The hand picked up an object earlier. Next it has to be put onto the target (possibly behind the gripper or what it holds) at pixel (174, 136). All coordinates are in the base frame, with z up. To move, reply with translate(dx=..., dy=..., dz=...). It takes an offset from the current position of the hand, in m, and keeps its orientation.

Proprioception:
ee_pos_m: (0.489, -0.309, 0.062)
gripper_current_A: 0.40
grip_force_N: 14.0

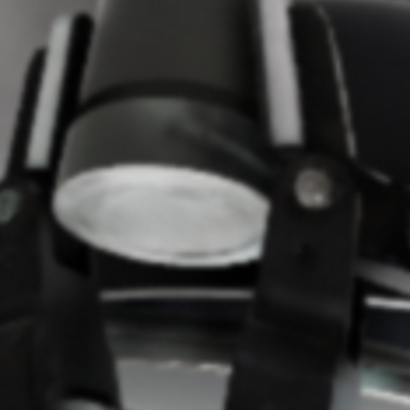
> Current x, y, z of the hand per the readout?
(0.489, -0.309, 0.062)
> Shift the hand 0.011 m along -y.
translate(dx=0.000, dy=-0.011, dz=0.000)
